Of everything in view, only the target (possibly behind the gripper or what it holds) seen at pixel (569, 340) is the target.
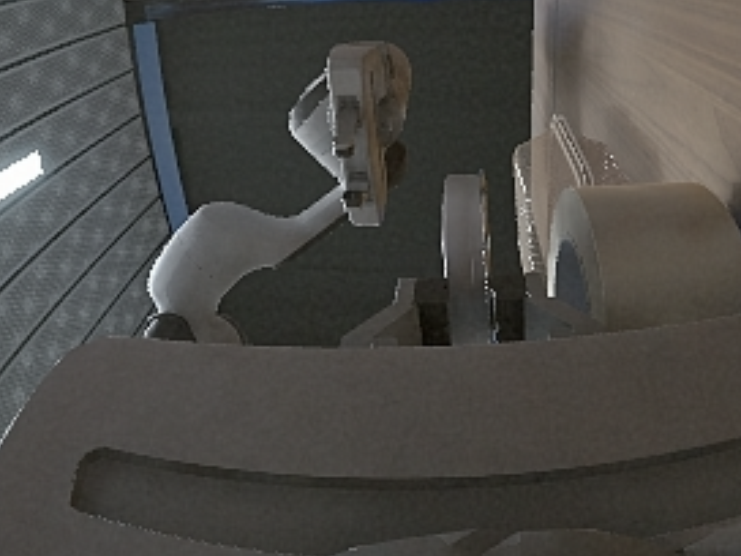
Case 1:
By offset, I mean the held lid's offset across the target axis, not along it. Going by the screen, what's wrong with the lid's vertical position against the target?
It's high
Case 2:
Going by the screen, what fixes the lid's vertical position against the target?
Bring it lower
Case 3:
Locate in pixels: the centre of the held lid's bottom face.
(489, 285)
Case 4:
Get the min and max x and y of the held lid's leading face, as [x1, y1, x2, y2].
[483, 169, 498, 401]
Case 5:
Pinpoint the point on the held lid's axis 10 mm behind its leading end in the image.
(462, 286)
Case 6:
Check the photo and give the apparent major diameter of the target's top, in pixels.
306
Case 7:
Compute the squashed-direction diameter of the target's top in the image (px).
57
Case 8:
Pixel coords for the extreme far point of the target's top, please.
(548, 335)
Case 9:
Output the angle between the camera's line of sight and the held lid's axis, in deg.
88
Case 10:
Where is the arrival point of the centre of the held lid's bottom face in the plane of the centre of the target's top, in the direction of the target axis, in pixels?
(566, 281)
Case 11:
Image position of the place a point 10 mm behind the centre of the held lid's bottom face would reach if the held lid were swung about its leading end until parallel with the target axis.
(462, 286)
